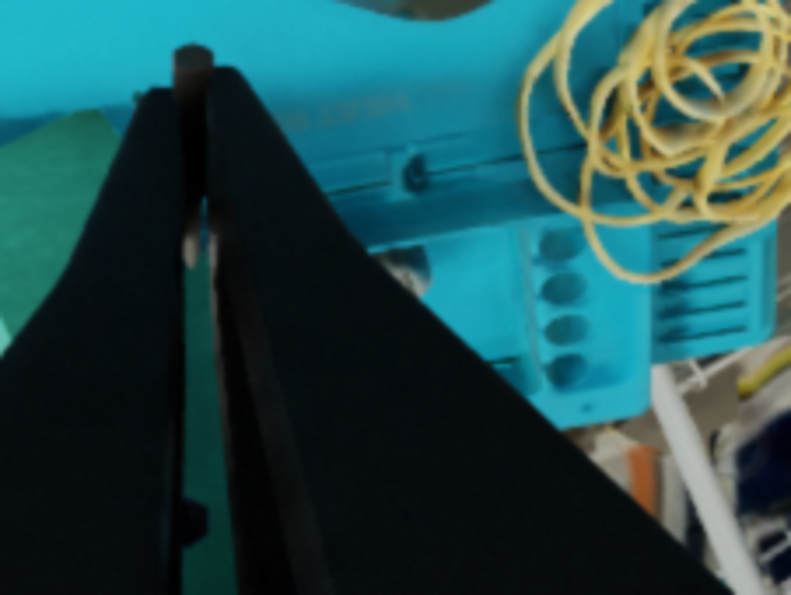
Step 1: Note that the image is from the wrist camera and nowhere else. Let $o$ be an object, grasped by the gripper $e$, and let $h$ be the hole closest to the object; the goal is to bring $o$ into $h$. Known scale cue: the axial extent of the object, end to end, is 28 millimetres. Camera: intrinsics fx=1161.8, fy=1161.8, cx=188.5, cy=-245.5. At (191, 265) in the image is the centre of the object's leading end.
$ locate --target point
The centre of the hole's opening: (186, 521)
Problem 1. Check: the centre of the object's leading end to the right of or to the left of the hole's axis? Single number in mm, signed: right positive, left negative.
5.3
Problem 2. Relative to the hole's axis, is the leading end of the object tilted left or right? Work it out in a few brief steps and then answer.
Leading end at (191, 265)
20 mm back along its center line: (192, 117)
If it were straight, that would be at (167, 118)
The difference has a component of 25.3 px right
At about 10.59 px/mm, that's 25.3 / 10.59 = 2.4 mm
Its rear end leans asin(2.4 / 20) = 7° that way, so its leading end points left
So: left
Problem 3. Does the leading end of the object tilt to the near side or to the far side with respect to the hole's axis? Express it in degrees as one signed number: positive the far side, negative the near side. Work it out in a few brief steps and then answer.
Leading end at (191, 265)
20 mm back along its center line: (192, 117)
If it were straight, that would be at (167, 118)
The difference has a component of 3.5 px to the near side
At about 7.6 px/mm, that's 3.5 / 7.6 = 0.5 mm
Its rear end leans asin(0.5 / 20) = 1° that way, so its leading end points to the far side
So: 1
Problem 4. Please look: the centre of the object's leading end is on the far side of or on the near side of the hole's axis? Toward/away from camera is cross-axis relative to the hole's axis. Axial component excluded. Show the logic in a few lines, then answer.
Leading end at (191, 265), hole at (186, 521)
Gap along the axis ≈ 32.9 mm
Pushed straight in, it lands at (224, 463)
Its miss has a component of 47.3 px to the far side
Scale that way ≈ 8.92 px/mm
Offset = 47.3 / 8.92 = 5.3 mm
So: far side
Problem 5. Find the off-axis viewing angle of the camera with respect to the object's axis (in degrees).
40°
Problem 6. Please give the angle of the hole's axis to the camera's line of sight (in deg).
31°
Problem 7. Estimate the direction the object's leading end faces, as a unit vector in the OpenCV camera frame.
[-0.01, 0.89, 0.45]
